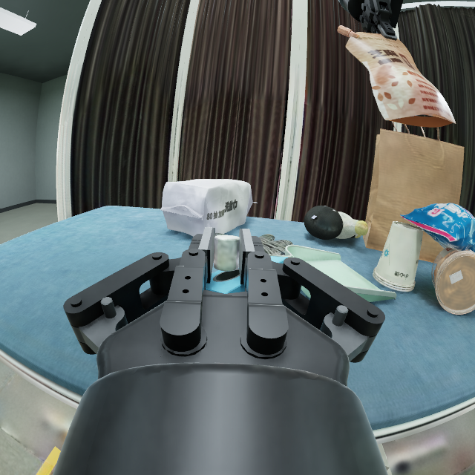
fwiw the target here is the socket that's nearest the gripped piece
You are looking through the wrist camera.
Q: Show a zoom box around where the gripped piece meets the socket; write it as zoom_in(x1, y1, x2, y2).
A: zoom_in(180, 210, 280, 310)
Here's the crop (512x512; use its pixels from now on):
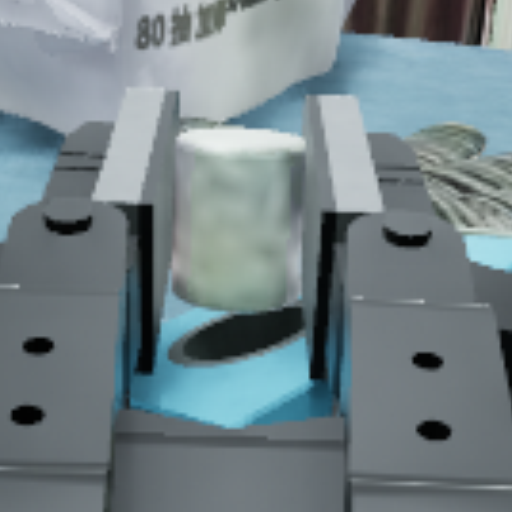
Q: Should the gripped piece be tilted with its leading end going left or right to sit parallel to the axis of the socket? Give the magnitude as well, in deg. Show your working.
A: Leading end at (235, 295)
20 mm back along its center line: (242, 149)
If it were straight, that would be at (193, 154)
The difference has a component of 47.9 px right
At about 7.69 px/mm, that's 47.9 / 7.69 = 6.2 mm
Its rear end leans asin(6.2 / 20) = 18° that way, so its leading end points left
So: 18 deg right
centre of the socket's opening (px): (246, 332)
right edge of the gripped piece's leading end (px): (300, 296)
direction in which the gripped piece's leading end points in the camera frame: [-0.05, 0.99, 0.16]
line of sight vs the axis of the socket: 72 deg
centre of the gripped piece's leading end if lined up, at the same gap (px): (235, 294)
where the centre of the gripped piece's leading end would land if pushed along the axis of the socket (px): (247, 333)
